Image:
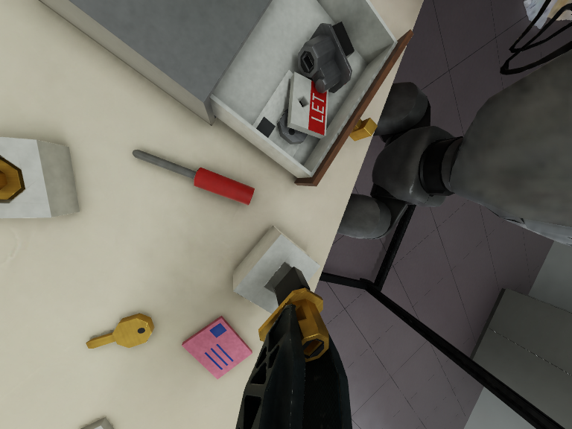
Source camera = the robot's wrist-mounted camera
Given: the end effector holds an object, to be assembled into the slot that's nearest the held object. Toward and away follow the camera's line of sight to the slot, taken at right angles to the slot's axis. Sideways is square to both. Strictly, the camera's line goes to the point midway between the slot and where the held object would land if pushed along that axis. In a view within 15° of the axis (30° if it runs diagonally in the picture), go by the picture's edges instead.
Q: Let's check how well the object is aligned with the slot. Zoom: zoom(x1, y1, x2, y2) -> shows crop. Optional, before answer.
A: zoom(220, 220, 390, 390)
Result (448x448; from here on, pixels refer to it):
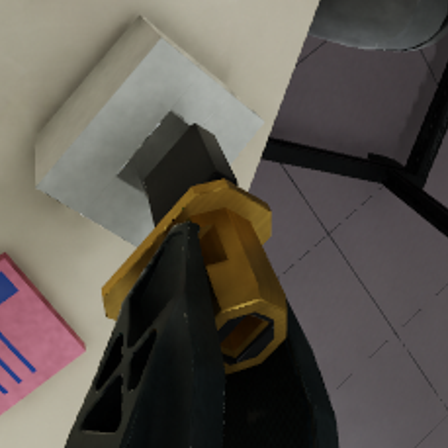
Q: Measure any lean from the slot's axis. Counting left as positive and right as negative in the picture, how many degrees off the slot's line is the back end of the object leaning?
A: 7.0°
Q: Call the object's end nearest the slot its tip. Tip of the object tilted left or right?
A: Right
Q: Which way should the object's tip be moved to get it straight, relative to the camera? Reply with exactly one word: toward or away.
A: away
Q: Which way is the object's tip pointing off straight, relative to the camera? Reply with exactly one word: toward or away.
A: toward
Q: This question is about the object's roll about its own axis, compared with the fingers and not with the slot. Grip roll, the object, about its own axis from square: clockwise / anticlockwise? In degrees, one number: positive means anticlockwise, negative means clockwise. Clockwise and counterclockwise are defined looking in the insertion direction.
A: 1.4
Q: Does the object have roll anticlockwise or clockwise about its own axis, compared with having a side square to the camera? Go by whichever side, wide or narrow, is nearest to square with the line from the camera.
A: anticlockwise
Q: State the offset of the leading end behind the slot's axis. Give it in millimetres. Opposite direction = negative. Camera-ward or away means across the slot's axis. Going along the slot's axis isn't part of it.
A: -7
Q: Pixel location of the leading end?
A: (178, 156)
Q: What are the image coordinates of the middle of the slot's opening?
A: (158, 152)
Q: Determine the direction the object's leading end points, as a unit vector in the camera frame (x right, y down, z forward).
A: [-0.22, -0.32, 0.92]
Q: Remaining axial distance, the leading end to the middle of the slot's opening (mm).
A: 19 mm
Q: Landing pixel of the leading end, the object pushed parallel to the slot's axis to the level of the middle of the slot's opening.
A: (162, 129)
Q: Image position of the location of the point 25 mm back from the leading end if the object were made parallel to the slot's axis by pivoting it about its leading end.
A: (206, 205)
